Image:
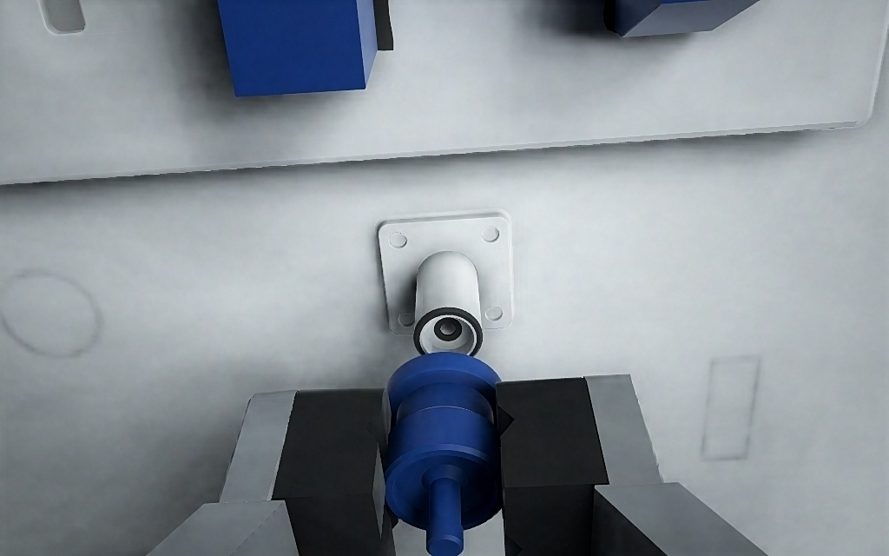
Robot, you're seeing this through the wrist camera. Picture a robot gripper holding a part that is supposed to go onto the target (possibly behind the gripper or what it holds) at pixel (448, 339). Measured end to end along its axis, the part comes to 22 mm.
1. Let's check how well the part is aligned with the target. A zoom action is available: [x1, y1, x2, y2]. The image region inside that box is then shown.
[240, 136, 660, 556]
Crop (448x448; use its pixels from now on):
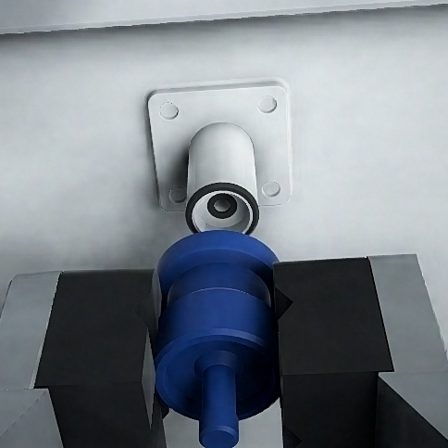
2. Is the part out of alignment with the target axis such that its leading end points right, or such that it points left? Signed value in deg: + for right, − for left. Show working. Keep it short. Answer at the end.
Leading end at (218, 277)
20 mm back along its center line: (218, 422)
If it were straight, that would be at (220, 409)
The difference has a component of 1.8 px left
At about 10.75 px/mm, that's 1.8 / 10.75 = 0.2 mm
Its rear end leans asin(0.2 / 20) = 1° that way, so its leading end points right
Answer: 1
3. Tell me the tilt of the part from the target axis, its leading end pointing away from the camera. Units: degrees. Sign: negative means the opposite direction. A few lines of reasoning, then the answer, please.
If it were straight, the part would be seen about 37° from end-on
It's seen about 42° from end-on
Its rear end leans 42 - 37 = 5° farther from the camera, so its leading end points closer to the camera
Answer: -5
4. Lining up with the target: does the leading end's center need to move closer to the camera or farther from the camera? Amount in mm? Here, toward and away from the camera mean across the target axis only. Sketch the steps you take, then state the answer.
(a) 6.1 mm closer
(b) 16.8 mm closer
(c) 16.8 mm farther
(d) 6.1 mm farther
Leading end at (218, 277), target at (222, 216)
Gap along the axis ≈ 3.2 mm
Pushed straight on, it lands at (218, 261)
Its miss has a component of 44.3 px farther from the camera
Scale that way ≈ 7.23 px/mm
Offset = 44.3 / 7.23 = 6.1 mm
Answer: a
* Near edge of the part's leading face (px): (218, 226)
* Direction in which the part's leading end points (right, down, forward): [0.00, -0.55, 0.84]
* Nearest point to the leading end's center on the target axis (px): (222, 232)
